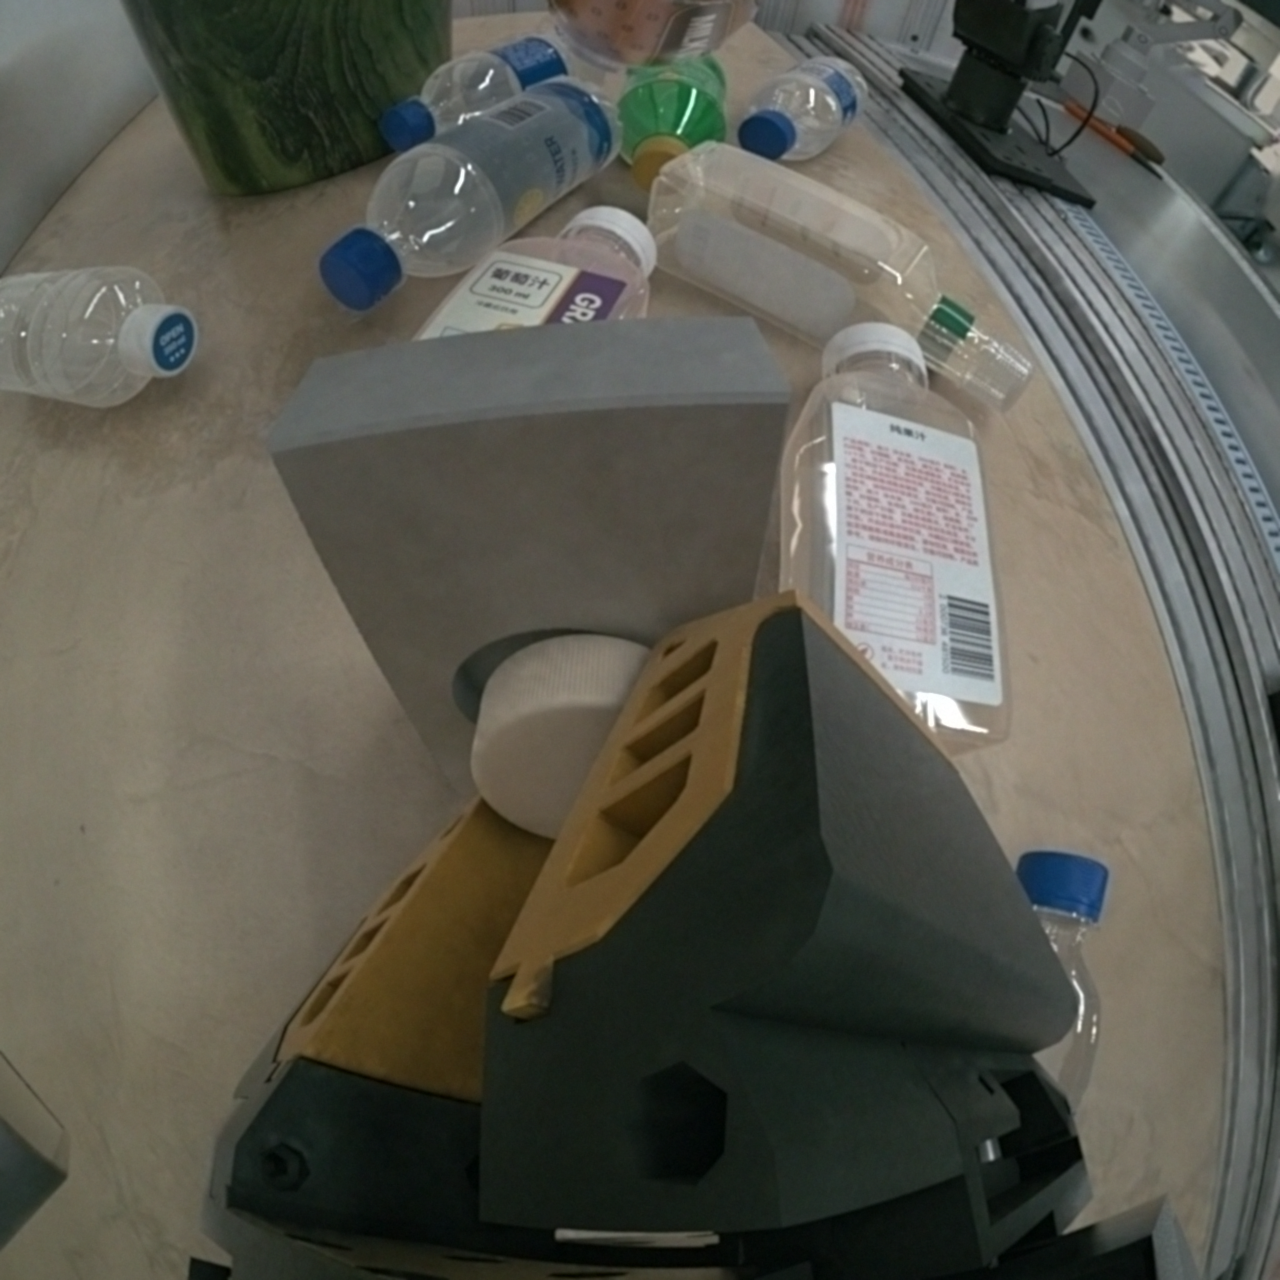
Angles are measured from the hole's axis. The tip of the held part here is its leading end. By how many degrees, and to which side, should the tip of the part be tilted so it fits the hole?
5° to the left

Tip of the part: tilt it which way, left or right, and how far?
5° to the left

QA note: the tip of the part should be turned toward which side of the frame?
Left

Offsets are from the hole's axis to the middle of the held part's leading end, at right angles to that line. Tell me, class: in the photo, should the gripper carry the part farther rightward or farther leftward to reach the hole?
It should carry it farther leftward.

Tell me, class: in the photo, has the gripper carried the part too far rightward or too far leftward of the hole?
It has carried it too far rightward.

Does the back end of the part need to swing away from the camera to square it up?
Yes

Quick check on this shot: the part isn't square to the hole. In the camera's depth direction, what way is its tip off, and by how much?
Away from the camera, 13°

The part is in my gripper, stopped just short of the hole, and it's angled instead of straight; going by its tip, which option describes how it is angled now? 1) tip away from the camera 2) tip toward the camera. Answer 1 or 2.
1
